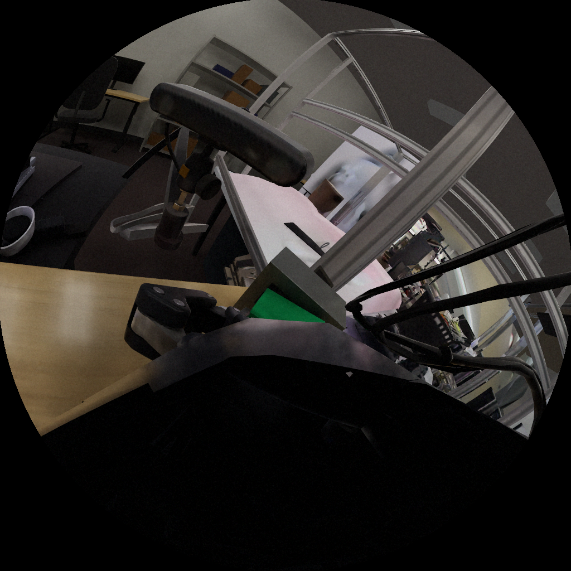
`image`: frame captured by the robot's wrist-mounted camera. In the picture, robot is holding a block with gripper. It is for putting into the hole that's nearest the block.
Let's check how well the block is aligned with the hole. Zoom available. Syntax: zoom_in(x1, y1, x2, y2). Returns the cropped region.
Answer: zoom_in(240, 270, 370, 400)
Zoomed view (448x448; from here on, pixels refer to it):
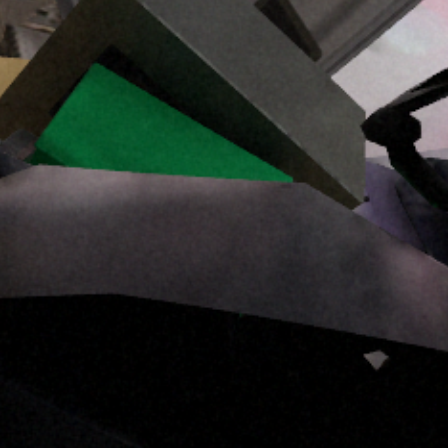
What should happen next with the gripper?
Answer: Tilt the block's tail end 4 deg toward the viewer, pivoting on its leading end. Twist it 12 deg clockwise, as seen from its tail end. Shift the block 2.3 mm to the left and 2.2 mm away from the viewer. Then push it straight in.
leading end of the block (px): [170, 157]
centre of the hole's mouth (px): [163, 154]
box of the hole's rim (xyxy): [46, 42, 283, 248]
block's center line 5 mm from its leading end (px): [165, 168]
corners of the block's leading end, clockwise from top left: [94, 60], [294, 178], [238, 240], [56, 135]
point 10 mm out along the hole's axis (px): [153, 174]
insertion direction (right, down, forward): [0.26, -0.43, 0.86]
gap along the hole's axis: 2.5 mm
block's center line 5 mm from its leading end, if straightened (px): [166, 167]
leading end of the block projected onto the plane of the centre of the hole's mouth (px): [173, 152]
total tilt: 4 deg
